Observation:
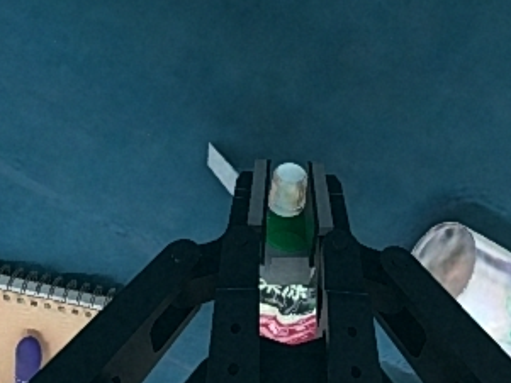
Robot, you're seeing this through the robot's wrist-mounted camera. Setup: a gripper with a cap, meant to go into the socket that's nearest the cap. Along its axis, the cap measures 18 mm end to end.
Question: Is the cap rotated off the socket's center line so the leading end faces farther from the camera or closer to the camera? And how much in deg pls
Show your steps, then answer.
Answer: Leading end at (286, 202)
10 mm back along its center line: (289, 185)
If it were straight, that would be at (289, 184)
The difference has a component of 1.4 px closer to the camera
At about 1.47 px/mm, that's 1.4 / 1.47 = 1.0 mm
Its back end leans asin(1.0 / 10) = 6° that way, so its leading end points farther from the camera
Answer: farther, 6°
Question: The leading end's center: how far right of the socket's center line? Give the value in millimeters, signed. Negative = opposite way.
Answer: -3.0
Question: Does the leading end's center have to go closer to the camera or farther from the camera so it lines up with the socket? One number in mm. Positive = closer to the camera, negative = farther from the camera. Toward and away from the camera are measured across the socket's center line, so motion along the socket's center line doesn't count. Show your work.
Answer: Leading end at (286, 202), socket at (288, 229)
Gap along the axis ≈ 6.6 mm
Pushed straight in, it lands at (284, 214)
Its miss has a component of 14.6 px farther from the camera
Scale that way ≈ 1.65 px/mm
Offset = 14.6 / 1.65 = 8.8 mm
Answer: +8.8
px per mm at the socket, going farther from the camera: 1.7
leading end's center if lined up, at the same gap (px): (290, 218)
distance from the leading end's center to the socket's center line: 9.3 mm
